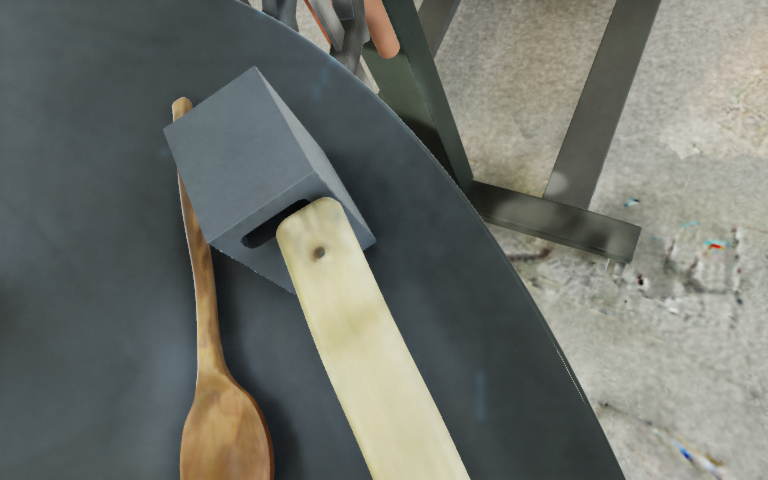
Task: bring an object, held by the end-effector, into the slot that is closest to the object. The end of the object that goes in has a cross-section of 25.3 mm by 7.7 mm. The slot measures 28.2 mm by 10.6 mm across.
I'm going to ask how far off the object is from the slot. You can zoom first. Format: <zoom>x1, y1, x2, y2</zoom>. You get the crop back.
<zoom>130, 20, 590, 480</zoom>
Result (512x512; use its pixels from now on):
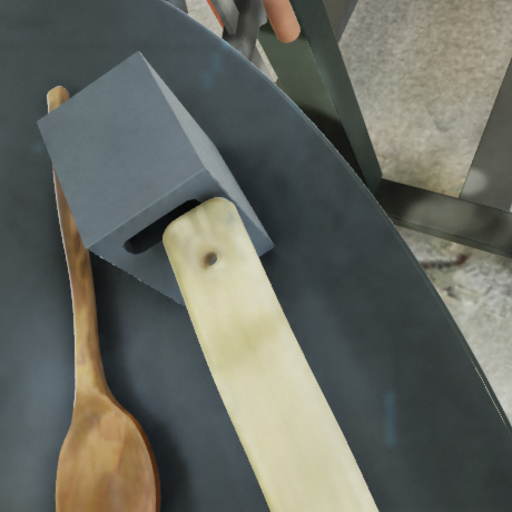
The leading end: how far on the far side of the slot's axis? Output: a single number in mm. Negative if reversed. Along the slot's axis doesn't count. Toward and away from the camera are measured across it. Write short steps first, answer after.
Leading end at (194, 212), slot at (164, 227)
Gap along the axis ≈ 2.5 mm
Pushed straight in, it lands at (191, 206)
Its miss has a component of 7.2 px closer to the camera
Scale that way ≈ 1.89 px/mm
Offset = 7.2 / 1.89 = 3.8 mm
Final answer: -3.8
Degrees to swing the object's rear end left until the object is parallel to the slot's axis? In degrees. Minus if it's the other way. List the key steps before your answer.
Leading end at (194, 212)
50 mm back along its center line: (256, 353)
If it were straight, that would be at (265, 348)
The difference has a component of 10.7 px left
At about 3.77 px/mm, that's 10.7 / 3.77 = 2.8 mm
Its rear end leans asin(2.8 / 50) = 3° that way, so its leading end points right
Final answer: -3
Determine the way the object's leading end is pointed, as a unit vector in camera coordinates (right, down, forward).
[-0.40, -0.78, 0.47]
